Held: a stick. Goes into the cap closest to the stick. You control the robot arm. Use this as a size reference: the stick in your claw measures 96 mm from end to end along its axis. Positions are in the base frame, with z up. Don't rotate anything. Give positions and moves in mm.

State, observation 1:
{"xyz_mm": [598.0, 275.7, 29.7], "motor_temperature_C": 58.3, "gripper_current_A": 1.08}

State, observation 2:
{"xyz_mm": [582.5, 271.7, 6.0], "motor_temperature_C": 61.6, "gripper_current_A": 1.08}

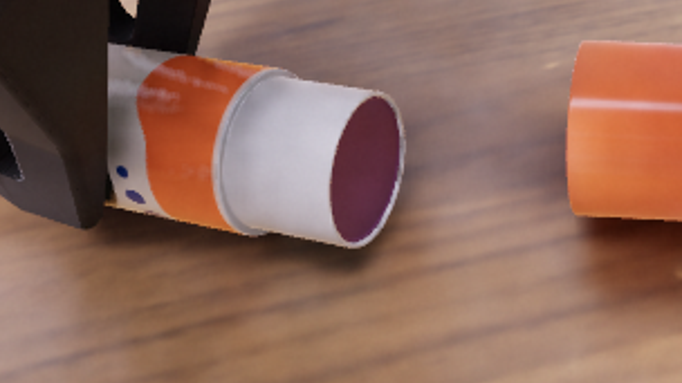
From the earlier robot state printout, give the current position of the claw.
[582.5, 271.7, 6.0]
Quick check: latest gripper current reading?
1.08 A
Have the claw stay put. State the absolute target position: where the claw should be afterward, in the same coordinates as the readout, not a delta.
[582.5, 271.7, 6.0]
